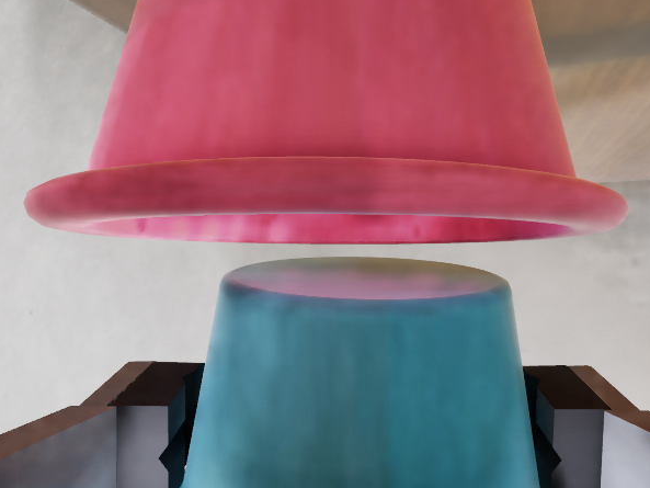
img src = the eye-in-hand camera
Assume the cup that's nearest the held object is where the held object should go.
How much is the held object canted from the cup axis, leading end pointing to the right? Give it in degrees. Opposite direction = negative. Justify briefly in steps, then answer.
Leading end at [365, 271]
30 mm back along its center line: [362, 424]
If it were straight, that would be at [365, 432]
The difference has a component of 2.8 px to the left
At about 5.12 px/mm, that's 2.8 / 5.12 = 0.5 mm
Its back end leans asin(0.5 / 30) = 1° that way, so its leading end points to the right
=> 1
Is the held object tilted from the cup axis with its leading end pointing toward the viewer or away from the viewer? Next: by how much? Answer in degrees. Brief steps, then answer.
Leading end at [365, 271]
30 mm back along its center line: [362, 424]
If it were straight, that would be at [365, 432]
The difference has a component of 7.1 px away from the viewer
At about 2.13 px/mm, that's 7.1 / 2.13 = 3.3 mm
Its back end leans asin(3.3 / 30) = 6° that way, so its leading end points toward the viewer
=> 6° toward
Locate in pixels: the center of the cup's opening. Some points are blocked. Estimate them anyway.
[339, 236]
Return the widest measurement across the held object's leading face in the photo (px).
290
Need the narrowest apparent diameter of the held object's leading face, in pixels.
46
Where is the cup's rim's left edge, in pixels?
[127, 236]
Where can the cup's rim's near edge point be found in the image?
[323, 215]
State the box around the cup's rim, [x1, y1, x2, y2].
[96, 215, 572, 243]
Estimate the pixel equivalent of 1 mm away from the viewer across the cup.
0.4
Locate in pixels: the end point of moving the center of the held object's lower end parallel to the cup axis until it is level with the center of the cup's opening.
[365, 242]
